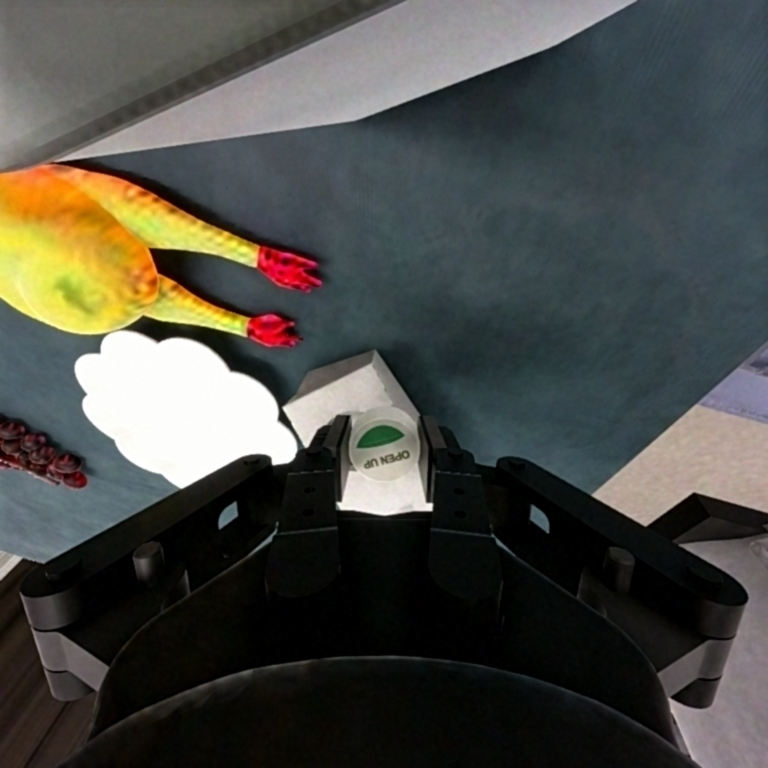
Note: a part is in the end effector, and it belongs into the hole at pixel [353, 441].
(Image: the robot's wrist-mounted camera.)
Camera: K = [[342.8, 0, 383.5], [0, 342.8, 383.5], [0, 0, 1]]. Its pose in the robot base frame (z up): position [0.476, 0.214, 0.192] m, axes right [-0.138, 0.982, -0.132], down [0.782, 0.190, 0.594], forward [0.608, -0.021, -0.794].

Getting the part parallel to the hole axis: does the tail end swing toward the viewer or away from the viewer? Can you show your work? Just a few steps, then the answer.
If it were straight, the part would be seen about 20° from end-on
It's seen about 24° from end-on
Its tail end leans 24 - 20 = 4° away from the viewer, so its leading end points toward the viewer
=> toward
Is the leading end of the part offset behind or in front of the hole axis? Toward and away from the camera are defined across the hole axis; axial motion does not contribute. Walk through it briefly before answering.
Leading end at (384, 437), hole at (353, 441)
Gap along the axis ≈ 35.7 mm
Pushed straight in, it lands at (383, 416)
Its miss has a component of 28.6 px toward the viewer
Scale that way ≈ 1.67 px/mm
Offset = 28.6 / 1.67 = 17.1 mm
=> in front
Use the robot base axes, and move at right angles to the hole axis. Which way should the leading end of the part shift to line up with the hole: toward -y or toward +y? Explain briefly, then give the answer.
Move to the right ≈ -15.6 mm, along [-0.03, 1.00, -0.09]
Move away from the viewer ≈ 17.2 mm, along [0.89, 0.07, 0.44]
y: -15.6 × 1.0 + 17.2 × 0.07 = -14.4 mm
=> -y
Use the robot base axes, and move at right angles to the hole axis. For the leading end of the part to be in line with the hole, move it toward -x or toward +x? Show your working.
Move to the right ≈ -15.6 mm, along [-0.03, 1.00, -0.09]
Move away from the viewer ≈ 17.2 mm, along [0.89, 0.07, 0.44]
x: -15.6 × -0.03 + 17.2 × 0.89 = 15.8 mm
=> +x
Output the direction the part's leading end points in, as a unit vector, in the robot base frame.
[0.38, -0.07, -0.92]
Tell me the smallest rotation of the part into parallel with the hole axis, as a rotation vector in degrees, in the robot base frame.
[0, -4, 0]
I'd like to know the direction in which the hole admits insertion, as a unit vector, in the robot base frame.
[0.45, -0.07, -0.89]
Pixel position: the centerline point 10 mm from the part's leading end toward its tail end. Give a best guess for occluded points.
(384, 447)
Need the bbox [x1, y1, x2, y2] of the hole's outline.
[321, 410, 385, 471]
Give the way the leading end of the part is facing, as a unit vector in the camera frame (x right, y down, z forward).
[0.00, -0.26, 0.96]
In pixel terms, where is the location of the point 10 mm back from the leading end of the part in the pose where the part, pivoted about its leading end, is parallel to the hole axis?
(384, 445)
